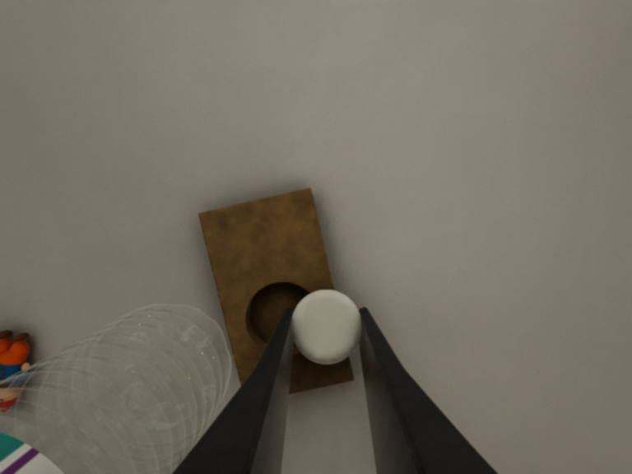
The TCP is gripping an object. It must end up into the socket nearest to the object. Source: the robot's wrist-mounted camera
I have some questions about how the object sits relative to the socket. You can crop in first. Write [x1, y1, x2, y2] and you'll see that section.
[210, 190, 450, 430]
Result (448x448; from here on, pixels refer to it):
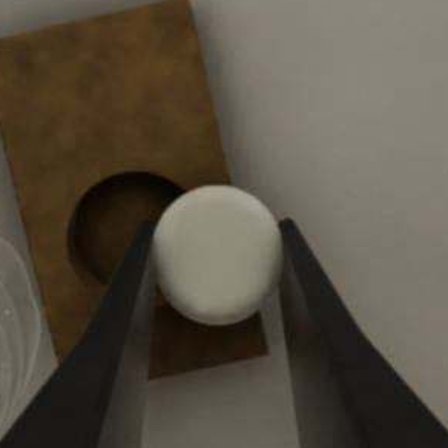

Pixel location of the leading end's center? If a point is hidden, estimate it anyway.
[216, 256]

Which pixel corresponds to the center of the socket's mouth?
[136, 240]

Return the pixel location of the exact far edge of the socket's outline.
[126, 308]

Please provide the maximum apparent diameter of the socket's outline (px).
141

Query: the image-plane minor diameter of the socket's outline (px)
137

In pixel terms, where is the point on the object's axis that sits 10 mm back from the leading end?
[217, 250]

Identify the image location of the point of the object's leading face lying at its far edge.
[205, 323]

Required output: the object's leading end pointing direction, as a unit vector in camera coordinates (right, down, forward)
[0.01, 0.40, 0.92]

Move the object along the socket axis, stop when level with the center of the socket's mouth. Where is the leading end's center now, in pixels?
[215, 242]

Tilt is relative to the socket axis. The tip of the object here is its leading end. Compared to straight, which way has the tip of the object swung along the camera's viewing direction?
Away from the camera

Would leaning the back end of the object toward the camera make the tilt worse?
Yes

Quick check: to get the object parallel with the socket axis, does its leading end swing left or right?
left
